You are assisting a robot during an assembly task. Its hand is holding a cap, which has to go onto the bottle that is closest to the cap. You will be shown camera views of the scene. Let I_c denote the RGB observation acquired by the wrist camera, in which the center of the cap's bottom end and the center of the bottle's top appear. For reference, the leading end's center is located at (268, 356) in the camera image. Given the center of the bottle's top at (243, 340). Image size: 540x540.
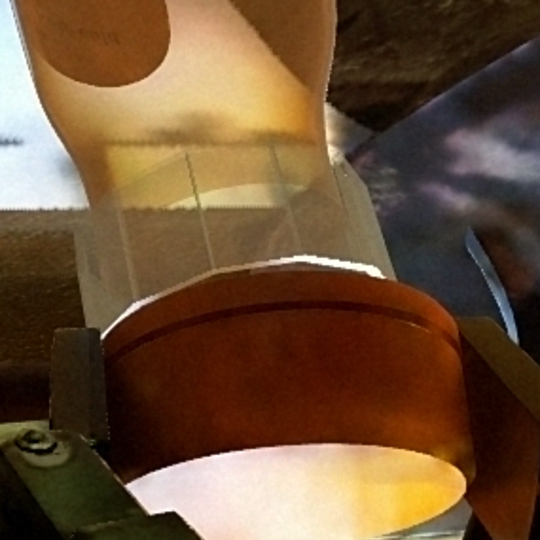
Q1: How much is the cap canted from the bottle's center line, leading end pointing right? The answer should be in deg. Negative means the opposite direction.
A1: +7
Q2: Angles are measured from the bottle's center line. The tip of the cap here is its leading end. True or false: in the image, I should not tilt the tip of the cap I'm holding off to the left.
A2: False
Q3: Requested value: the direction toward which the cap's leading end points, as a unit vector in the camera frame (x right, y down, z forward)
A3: [0.00, -0.90, 0.43]
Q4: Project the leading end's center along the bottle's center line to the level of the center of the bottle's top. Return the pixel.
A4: (262, 334)
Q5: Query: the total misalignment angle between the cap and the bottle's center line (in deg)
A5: 7°
